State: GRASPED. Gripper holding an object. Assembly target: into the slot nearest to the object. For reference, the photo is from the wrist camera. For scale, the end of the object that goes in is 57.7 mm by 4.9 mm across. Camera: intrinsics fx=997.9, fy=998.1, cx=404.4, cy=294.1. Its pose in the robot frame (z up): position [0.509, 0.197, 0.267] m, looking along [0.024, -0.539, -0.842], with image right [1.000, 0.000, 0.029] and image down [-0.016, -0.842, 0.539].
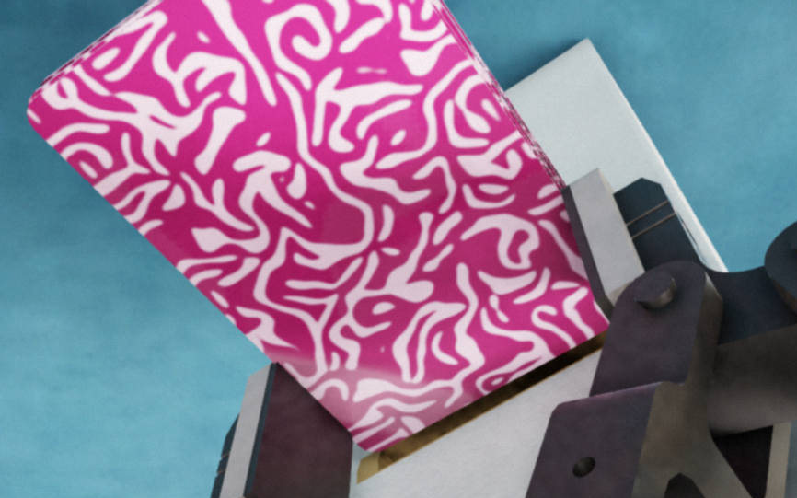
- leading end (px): (501, 380)
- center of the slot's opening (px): (507, 388)
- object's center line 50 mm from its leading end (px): (337, 183)
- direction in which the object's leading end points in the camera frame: [0.56, 0.65, 0.51]
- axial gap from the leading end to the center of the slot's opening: 2 mm
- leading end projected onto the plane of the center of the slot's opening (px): (508, 387)
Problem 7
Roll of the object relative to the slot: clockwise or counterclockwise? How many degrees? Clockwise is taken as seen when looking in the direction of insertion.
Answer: clockwise, 0.5°
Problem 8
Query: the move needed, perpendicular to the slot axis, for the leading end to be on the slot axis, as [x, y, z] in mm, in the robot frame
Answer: [-0.1, 0.0, 0.2]
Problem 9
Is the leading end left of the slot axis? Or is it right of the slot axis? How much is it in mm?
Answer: 0 mm
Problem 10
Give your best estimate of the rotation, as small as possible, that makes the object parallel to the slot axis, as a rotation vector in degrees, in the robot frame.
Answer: [-3, -2, 1]
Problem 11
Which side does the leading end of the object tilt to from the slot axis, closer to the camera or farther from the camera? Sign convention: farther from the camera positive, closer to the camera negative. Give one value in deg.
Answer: 3.6
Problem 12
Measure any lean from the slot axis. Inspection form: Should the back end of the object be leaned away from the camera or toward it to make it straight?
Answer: The back end should be leaned 3.6° away from the camera.
